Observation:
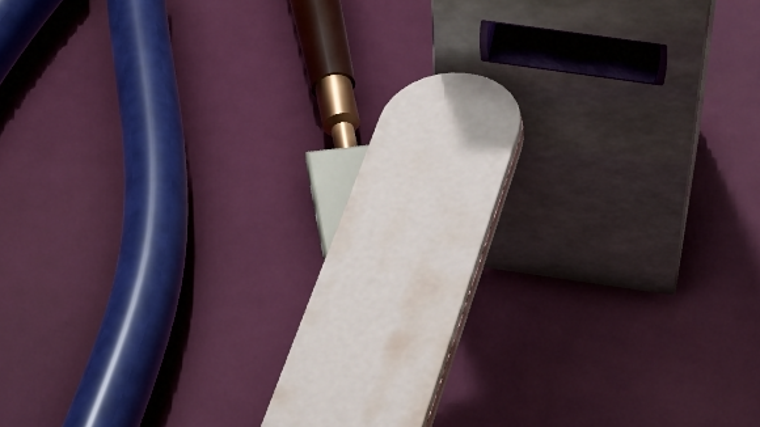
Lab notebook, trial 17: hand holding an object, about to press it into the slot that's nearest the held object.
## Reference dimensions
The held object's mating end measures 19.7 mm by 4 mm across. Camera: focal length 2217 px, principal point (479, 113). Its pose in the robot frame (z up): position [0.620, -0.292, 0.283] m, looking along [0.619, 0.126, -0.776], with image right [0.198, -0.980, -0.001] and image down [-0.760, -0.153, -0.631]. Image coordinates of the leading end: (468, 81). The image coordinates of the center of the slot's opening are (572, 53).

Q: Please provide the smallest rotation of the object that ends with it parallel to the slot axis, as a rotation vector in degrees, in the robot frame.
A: [0, -2, 5]
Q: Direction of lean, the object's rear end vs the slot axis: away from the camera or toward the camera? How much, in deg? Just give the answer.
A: Toward, 1 deg
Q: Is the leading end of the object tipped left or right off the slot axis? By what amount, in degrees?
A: Right, 5 deg
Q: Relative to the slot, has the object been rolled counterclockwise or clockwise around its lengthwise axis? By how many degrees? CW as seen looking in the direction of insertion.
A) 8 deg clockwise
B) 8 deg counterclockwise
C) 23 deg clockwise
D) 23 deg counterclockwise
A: B
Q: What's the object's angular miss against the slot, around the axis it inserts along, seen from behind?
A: 8 degrees counterclockwise
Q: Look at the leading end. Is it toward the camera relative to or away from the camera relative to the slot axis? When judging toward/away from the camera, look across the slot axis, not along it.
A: Away
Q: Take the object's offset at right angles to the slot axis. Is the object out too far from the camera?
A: Yes
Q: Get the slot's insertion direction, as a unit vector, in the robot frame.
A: [1.00, 0.02, 0.00]
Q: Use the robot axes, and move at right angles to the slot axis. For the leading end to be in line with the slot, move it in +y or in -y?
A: -y
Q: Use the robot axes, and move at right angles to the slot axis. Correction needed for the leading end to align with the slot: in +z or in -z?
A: +z
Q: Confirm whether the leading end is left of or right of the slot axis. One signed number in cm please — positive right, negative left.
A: -1.30
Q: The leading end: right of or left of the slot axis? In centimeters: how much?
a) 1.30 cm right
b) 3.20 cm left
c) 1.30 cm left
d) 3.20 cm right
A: c
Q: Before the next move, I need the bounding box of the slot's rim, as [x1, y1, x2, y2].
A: [486, 22, 661, 83]
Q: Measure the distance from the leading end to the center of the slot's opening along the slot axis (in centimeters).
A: 0.25 cm
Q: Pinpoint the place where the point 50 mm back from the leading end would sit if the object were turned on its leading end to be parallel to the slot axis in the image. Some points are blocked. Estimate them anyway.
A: (396, 387)
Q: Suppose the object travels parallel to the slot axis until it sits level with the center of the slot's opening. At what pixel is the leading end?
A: (472, 68)
